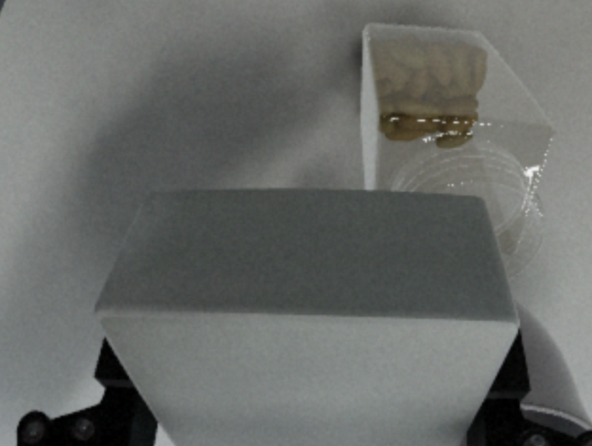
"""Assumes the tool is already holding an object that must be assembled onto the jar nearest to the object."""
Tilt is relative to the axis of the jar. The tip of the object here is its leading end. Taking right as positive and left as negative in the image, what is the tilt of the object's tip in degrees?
2°
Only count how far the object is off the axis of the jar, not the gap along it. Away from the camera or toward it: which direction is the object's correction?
Away from the camera.
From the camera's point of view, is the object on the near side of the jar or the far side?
The near side.
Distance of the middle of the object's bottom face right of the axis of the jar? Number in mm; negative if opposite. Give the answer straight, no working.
-38.9
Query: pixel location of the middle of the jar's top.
(472, 242)
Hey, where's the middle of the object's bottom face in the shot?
(316, 304)
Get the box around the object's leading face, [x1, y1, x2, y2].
[141, 191, 489, 383]
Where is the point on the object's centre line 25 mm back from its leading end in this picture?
(307, 417)
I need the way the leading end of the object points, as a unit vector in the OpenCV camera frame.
[0.05, -0.80, 0.60]
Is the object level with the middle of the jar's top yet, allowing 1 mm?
No
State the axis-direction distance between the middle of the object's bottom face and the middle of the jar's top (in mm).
41.5 mm
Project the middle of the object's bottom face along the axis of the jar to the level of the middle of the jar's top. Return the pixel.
(321, 184)
